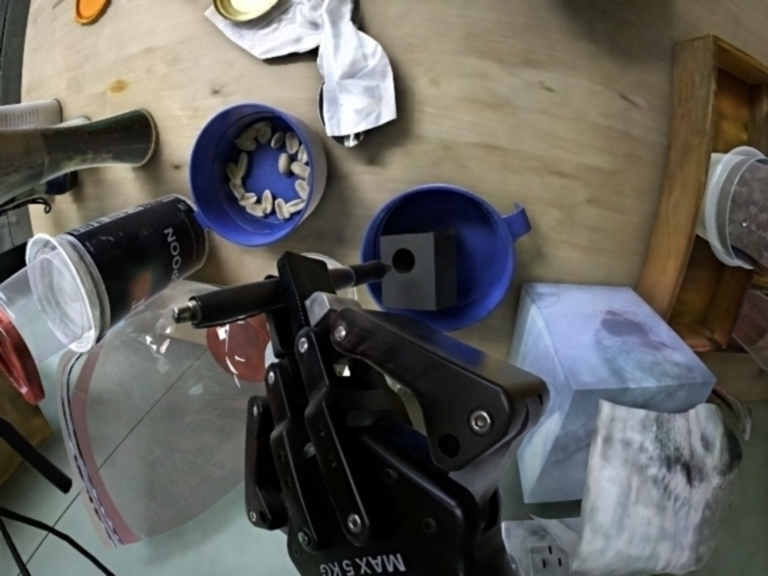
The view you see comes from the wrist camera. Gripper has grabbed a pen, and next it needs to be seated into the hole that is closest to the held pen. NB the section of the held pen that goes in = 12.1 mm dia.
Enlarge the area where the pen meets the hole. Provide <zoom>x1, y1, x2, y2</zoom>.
<zoom>330, 220, 430, 320</zoom>
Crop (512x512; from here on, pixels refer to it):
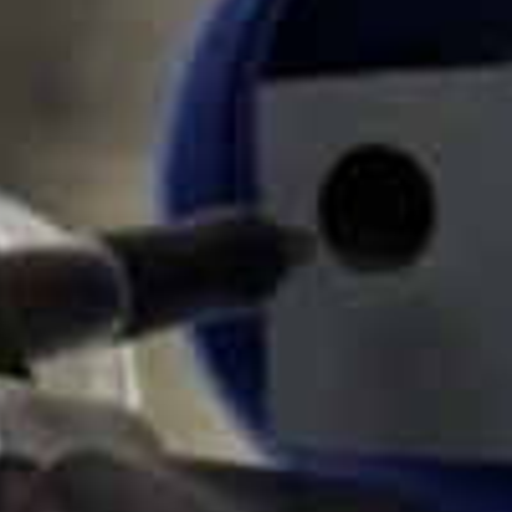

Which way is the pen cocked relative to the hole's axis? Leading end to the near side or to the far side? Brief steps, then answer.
If it were straight, the pen would be seen about 32° from end-on
It's seen about 29° from end-on
Its tail end leans 32 - 29 = 3° to the near side, so its leading end points to the far side
Final answer: Far side
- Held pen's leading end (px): x=307, y=245
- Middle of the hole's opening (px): x=375, y=210
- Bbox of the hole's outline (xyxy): [318, 143, 434, 277]
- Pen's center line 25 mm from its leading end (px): x=195, y=269
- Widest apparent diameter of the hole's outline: 134 px
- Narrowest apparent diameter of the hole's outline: 116 px
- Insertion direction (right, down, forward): [0.54, -0.09, 0.84]
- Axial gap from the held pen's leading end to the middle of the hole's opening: 18.2 mm
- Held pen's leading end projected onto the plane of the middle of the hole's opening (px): x=382, y=239
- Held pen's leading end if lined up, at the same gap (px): x=299, y=214
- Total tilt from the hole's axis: 5°
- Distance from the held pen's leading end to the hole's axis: 3.8 mm
